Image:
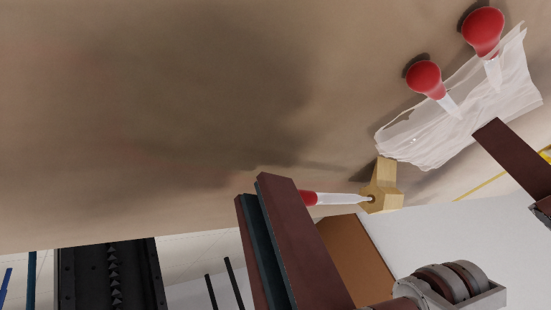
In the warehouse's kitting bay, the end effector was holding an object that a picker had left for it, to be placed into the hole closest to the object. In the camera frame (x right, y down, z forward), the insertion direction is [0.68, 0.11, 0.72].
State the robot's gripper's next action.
It's lined up and straight, so guide it straight in.
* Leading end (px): (370, 198)
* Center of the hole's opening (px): (370, 199)
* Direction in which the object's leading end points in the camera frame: [0.68, 0.12, 0.72]
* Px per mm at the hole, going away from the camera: 1.2
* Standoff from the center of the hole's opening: 1 mm
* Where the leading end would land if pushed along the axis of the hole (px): (371, 198)
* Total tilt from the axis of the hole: 0°
